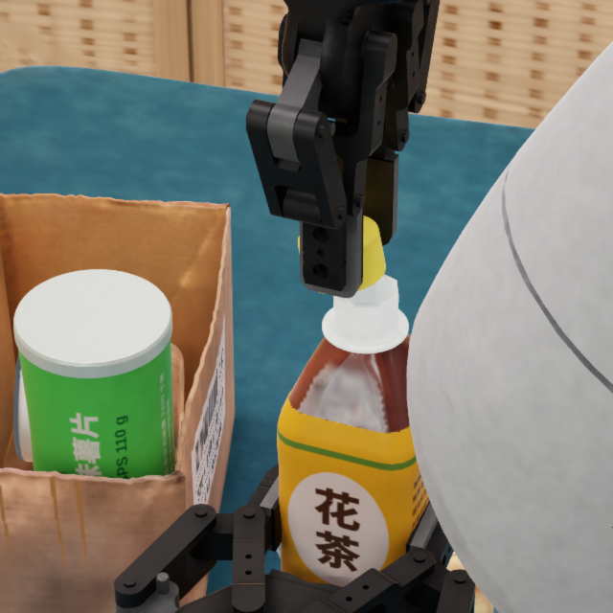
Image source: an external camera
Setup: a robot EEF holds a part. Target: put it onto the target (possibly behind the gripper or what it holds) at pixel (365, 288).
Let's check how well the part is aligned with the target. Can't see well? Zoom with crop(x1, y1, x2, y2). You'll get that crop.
crop(190, 210, 400, 420)
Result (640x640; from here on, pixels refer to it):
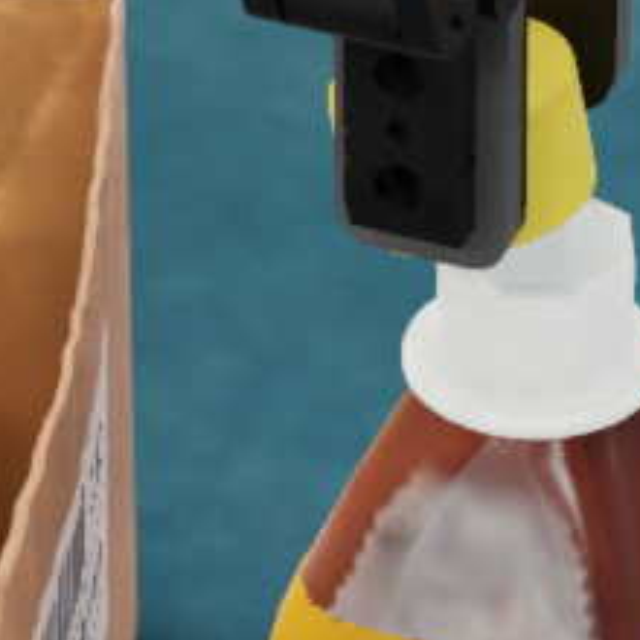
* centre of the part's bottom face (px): (472, 192)
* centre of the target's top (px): (535, 240)
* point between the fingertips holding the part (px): (484, 114)
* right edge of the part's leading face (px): (597, 175)
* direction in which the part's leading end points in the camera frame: [0.16, 0.84, 0.51]
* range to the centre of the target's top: 88.1 cm
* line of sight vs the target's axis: 55°
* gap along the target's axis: 7.0 mm

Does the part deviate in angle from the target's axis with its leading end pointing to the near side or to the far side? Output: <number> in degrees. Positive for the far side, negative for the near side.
-4

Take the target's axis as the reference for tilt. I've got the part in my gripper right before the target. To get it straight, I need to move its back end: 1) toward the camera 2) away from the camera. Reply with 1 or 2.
1

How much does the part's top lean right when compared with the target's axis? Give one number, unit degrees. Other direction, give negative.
-9

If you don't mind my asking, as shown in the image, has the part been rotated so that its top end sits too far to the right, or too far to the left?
Its top end sits 9° too far to the left.

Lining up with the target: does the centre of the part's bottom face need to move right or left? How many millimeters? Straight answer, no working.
right, 7.9 mm
